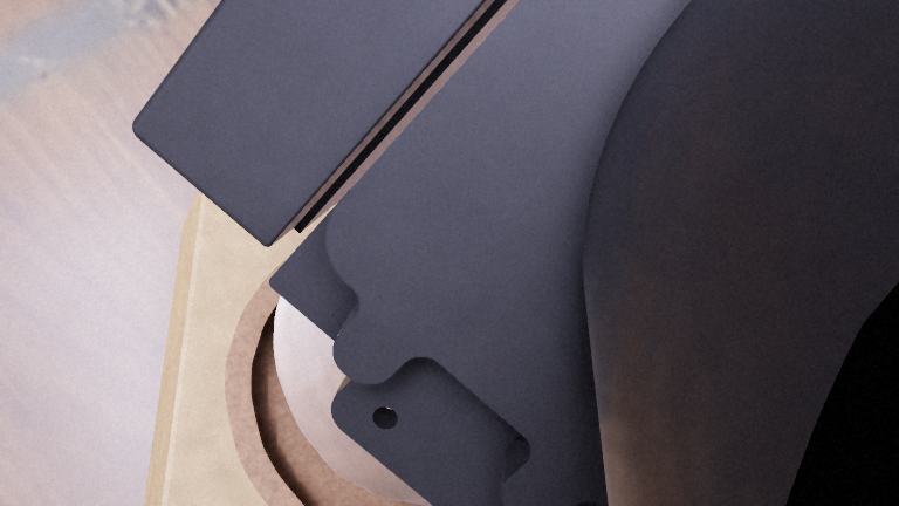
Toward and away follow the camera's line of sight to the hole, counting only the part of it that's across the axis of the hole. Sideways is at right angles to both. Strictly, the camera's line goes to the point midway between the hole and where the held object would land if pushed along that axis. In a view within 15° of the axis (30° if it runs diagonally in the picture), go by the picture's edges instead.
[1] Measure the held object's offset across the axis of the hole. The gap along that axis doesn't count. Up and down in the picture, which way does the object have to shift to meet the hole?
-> Down

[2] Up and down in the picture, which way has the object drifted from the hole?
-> Up

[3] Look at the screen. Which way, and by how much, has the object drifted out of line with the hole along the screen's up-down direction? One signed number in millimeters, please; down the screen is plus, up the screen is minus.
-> -5 mm

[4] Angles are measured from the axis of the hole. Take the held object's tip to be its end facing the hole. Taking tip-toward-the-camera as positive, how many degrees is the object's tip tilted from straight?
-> 5.7 degrees

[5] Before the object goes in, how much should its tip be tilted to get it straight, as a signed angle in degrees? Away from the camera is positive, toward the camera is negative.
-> +5.7°
